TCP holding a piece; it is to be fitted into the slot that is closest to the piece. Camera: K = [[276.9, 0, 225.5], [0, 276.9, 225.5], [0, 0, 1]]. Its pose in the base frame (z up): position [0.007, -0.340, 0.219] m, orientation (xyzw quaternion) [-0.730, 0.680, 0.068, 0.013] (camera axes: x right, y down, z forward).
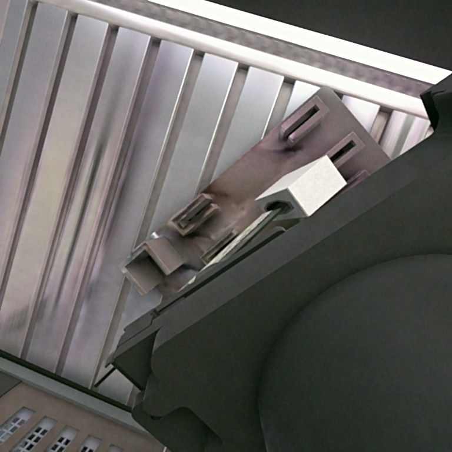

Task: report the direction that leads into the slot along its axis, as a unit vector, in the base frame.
[0.66, -0.69, -0.31]
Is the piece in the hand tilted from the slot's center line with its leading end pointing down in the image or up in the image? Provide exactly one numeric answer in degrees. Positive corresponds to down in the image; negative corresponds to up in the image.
-3
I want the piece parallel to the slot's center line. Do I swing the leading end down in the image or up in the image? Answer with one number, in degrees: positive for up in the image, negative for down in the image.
-3
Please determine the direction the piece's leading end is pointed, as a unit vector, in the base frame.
[0.66, -0.63, -0.41]
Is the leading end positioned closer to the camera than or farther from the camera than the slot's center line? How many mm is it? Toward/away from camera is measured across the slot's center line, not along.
closer, 2 mm
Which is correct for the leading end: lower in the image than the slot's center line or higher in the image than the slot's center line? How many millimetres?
0 mm
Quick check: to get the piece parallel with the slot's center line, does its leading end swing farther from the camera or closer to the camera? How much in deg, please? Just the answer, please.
closer, 6°
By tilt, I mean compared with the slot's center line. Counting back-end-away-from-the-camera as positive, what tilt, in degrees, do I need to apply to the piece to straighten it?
6 degrees
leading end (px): (272, 211)
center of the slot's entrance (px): (277, 207)
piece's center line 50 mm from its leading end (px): (216, 263)
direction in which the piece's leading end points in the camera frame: [0.71, -0.64, 0.29]
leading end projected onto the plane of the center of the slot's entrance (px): (277, 207)
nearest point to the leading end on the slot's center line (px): (271, 212)
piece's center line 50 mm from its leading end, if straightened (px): (213, 261)
